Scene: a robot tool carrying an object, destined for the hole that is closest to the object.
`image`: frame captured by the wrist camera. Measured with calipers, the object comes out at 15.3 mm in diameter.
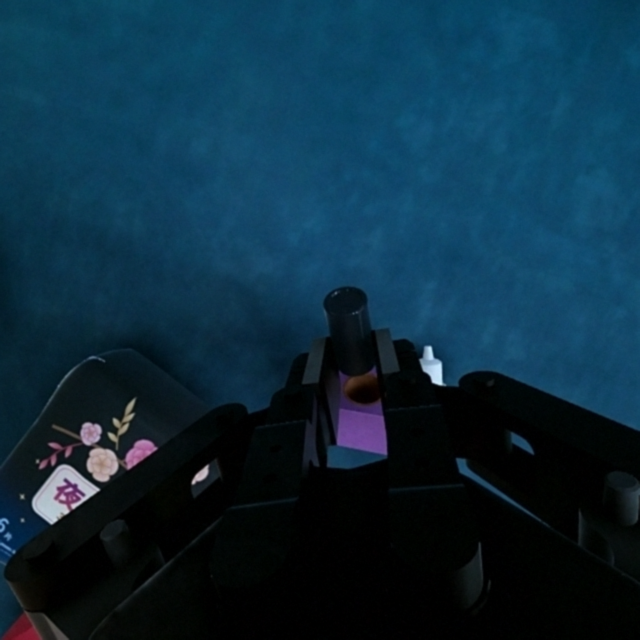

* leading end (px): (356, 361)
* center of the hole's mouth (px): (364, 388)
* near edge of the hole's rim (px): (364, 403)
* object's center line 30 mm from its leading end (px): (345, 303)
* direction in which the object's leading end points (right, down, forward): [0.17, 0.72, 0.67]
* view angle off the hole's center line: 41 degrees
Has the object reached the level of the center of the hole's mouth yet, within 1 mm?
no
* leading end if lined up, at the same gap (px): (364, 355)
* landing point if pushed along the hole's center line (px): (356, 394)
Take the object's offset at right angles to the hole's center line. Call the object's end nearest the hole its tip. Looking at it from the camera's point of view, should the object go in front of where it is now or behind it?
behind
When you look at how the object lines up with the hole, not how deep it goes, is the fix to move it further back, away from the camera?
Yes
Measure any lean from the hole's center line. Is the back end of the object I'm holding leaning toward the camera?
Yes.
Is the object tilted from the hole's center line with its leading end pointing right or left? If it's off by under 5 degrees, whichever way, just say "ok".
right
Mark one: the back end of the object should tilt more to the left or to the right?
right
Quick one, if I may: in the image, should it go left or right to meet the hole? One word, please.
right
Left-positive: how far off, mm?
3 mm
